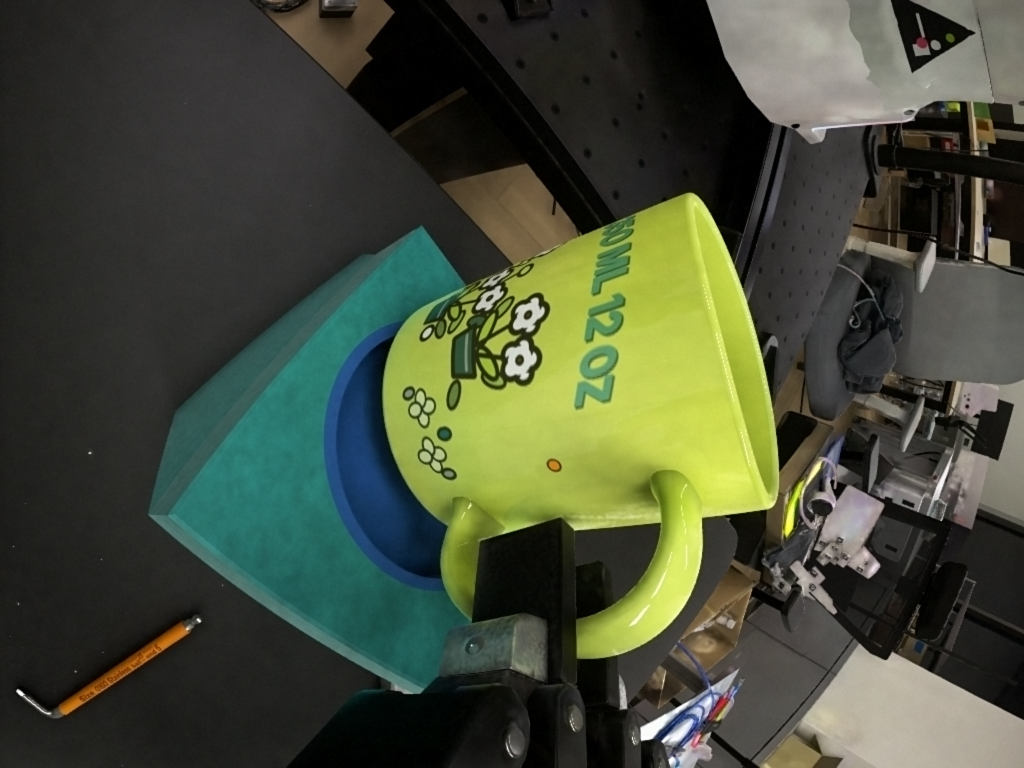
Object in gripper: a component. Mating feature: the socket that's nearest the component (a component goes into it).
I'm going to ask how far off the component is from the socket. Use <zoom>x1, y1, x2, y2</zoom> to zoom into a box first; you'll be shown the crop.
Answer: <zoom>330, 140, 930, 740</zoom>
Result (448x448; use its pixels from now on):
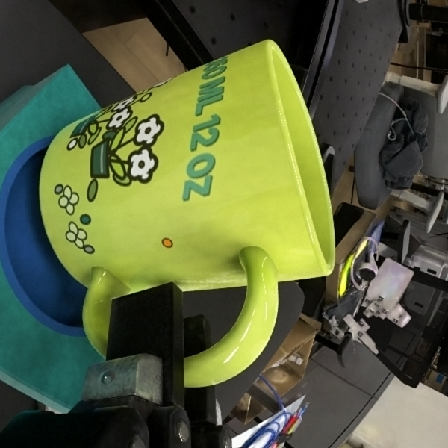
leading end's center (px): (106, 206)
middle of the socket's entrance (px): (84, 233)
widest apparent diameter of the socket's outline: 185 px
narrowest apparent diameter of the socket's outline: 134 px
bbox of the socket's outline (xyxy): [5, 143, 141, 327]
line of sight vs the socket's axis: 45°
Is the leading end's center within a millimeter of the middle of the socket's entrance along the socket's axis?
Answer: no
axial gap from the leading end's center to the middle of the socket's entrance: 6.7 mm
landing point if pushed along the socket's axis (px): (95, 208)
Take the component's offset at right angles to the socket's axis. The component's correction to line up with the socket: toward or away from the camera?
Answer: Toward
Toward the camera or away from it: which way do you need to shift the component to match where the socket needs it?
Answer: Toward
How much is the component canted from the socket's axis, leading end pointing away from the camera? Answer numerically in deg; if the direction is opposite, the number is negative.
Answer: -2
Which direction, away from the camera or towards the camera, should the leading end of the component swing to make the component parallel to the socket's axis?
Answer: away
